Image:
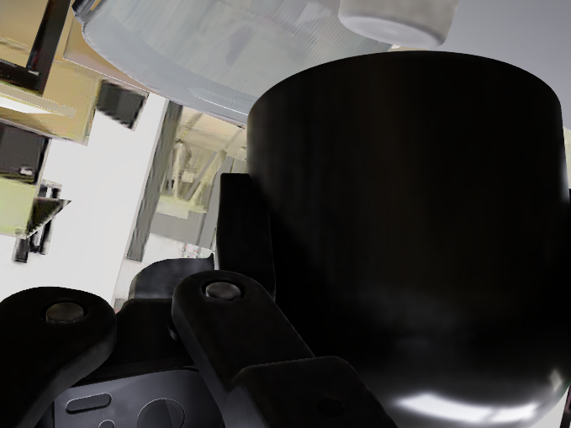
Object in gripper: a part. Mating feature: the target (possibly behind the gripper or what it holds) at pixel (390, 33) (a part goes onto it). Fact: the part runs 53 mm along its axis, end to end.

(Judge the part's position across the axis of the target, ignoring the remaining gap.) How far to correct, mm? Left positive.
5.4 mm
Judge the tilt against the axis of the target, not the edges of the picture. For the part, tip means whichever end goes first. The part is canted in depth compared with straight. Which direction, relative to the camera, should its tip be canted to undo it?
Toward the camera
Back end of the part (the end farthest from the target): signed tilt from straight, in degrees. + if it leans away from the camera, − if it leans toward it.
-18.1°
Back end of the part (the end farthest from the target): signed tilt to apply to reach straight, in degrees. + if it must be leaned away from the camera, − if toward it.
18.1°
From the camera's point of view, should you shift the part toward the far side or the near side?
The near side
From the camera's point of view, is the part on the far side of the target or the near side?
The far side
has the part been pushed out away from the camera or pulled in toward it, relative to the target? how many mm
pushed out away from the camera, 10.7 mm
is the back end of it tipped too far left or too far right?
right
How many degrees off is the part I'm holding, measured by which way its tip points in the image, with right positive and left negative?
-14.7°
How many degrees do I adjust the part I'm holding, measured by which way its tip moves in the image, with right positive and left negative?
14.7°
